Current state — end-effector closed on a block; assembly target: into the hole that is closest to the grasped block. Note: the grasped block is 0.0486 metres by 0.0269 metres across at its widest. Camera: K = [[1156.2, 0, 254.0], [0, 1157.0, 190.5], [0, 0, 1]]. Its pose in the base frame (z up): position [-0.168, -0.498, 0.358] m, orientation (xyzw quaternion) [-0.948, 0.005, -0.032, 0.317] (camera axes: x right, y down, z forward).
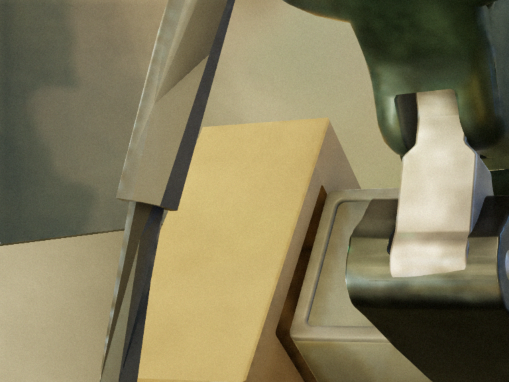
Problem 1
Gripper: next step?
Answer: It's lined up and straight, so guide it straight in.
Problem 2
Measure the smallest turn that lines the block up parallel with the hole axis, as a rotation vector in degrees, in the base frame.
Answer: [0, -1, -1]
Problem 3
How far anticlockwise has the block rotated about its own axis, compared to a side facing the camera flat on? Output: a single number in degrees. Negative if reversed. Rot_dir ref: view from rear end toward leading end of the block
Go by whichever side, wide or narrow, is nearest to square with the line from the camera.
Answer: -35
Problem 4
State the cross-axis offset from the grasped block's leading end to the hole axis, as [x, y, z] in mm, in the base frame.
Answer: [-0.2, 0.1, 0.5]
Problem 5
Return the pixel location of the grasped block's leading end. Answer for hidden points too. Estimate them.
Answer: (323, 288)
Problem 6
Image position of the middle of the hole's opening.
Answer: (317, 287)
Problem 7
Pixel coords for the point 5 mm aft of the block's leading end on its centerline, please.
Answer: (340, 288)
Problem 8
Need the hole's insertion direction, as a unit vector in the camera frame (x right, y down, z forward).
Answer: [-0.89, 0.04, 0.45]
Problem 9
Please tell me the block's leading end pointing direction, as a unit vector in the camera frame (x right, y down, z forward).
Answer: [-0.90, 0.04, 0.43]
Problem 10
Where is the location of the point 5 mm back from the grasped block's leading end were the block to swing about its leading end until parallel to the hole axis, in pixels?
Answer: (340, 288)
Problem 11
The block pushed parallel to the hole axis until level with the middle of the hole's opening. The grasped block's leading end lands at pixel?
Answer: (317, 288)
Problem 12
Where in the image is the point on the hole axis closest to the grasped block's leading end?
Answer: (323, 287)
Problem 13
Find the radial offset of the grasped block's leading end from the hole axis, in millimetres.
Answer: 0.5
